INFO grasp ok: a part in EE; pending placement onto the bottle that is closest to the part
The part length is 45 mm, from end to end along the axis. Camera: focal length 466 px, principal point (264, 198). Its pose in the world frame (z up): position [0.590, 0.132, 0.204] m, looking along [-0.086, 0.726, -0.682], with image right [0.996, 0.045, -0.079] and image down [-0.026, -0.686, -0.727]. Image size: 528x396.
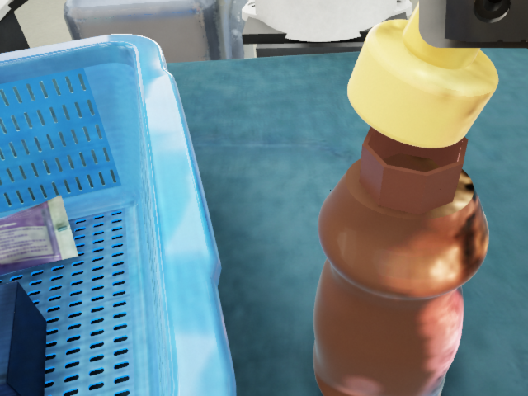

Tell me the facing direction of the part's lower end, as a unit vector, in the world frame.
[-0.28, 0.05, -0.96]
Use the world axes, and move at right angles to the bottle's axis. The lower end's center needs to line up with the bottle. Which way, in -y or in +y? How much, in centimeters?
-y, 0.5 cm
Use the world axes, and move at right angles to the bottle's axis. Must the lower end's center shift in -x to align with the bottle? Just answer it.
No
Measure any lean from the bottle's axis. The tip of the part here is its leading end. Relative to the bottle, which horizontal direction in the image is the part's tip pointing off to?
Left
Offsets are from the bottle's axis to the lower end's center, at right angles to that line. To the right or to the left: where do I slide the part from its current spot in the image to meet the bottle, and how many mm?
To the right, 4 mm
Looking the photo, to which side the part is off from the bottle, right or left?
Left
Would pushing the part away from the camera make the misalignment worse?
Yes
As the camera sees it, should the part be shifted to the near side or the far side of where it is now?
the near side
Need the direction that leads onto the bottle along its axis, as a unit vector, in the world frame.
[0.00, 0.00, -1.00]
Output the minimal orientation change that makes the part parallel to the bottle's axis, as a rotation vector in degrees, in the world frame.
[-3, -16, 0]
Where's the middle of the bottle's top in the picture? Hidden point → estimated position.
(415, 142)
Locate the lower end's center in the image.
(405, 109)
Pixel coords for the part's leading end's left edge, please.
(346, 87)
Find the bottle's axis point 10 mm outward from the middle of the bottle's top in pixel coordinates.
(420, 112)
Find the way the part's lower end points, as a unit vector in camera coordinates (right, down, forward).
[-0.20, 0.67, 0.72]
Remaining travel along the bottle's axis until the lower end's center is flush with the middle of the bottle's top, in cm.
0.8 cm
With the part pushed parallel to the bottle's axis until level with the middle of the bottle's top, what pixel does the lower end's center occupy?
(401, 133)
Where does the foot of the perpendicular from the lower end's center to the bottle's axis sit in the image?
(419, 117)
